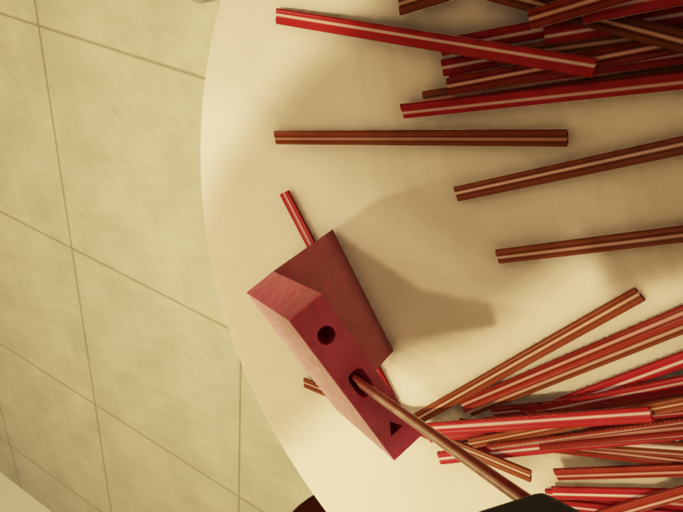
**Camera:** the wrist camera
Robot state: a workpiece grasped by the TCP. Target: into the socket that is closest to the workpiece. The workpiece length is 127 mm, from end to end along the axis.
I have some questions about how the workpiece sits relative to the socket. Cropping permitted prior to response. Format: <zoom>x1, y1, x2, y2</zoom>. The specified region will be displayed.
<zoom>320, 330, 420, 430</zoom>
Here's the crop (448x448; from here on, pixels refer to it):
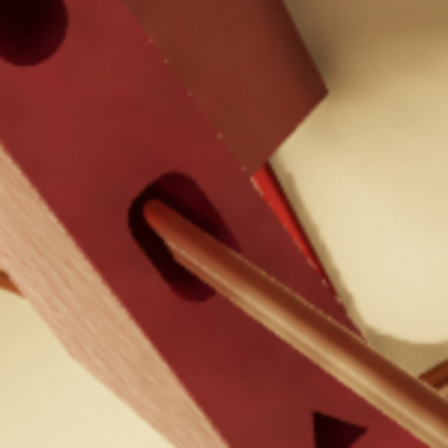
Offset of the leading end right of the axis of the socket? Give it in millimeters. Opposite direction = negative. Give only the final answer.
-4.4
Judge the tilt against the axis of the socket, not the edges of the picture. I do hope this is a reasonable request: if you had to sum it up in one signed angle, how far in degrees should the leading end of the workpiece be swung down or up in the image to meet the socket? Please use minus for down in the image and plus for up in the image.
+4°
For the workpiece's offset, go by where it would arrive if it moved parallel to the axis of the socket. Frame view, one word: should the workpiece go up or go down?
down
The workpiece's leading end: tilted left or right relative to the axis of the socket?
Right
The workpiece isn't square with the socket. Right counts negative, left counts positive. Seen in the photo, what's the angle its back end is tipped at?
5°
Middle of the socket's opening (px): (185, 237)
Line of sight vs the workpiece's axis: 22 degrees
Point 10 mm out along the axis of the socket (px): (240, 276)
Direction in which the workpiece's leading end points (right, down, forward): [-0.29, -0.04, 0.96]
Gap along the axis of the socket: 7.4 mm
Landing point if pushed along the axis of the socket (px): (131, 205)
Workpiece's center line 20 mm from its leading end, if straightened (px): (291, 318)
